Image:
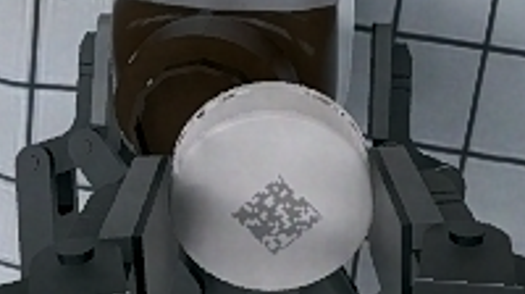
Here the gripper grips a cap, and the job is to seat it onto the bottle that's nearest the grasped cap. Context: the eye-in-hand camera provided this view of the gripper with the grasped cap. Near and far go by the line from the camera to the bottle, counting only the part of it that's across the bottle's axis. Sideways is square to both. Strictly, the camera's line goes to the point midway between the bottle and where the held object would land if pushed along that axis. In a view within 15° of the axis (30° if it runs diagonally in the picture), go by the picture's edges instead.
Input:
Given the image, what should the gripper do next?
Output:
Tilt the cap's rear end 9.1 degrees to the left, pivoting on its leading end. Shift the cap 17.1 mm to the left and 10.2 mm away from the viewer. Then slide it straight on.
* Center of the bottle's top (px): (199,134)
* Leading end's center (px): (271,171)
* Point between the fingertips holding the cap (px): (272,211)
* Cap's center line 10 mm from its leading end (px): (271,198)
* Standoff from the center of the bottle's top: 23.7 mm
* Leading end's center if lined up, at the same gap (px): (173,179)
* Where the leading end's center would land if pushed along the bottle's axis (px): (285,126)
